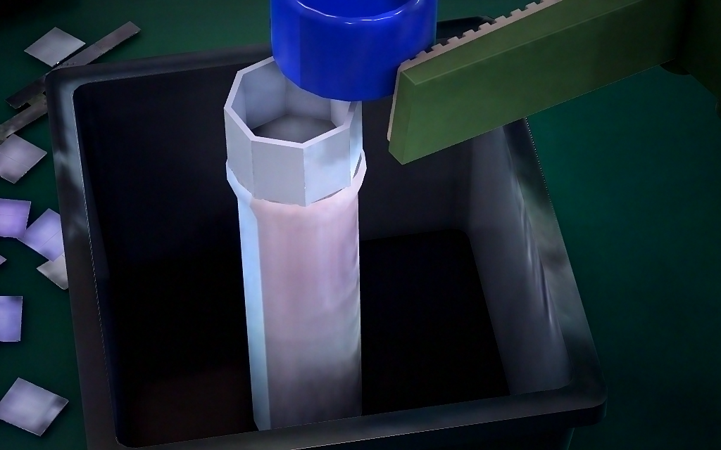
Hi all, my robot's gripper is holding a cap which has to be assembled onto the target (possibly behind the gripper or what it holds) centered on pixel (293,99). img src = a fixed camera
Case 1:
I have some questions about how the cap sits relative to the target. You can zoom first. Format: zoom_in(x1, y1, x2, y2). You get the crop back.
zoom_in(190, 0, 560, 370)
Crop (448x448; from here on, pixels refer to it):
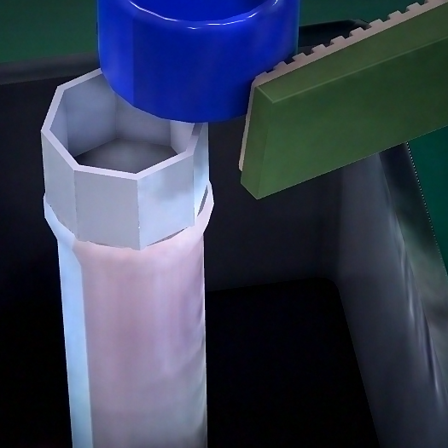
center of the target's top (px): (124, 119)
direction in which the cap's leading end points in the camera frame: [-0.01, 0.67, 0.74]
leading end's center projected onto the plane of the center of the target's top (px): (198, 84)

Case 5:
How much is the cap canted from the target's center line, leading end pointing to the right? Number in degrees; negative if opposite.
-1.4
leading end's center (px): (197, 52)
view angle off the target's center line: 44.9°

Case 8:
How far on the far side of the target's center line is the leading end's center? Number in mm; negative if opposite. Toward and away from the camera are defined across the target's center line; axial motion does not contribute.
8

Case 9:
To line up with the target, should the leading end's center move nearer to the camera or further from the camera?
nearer
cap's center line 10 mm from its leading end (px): (198, 10)
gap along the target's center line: 8 mm
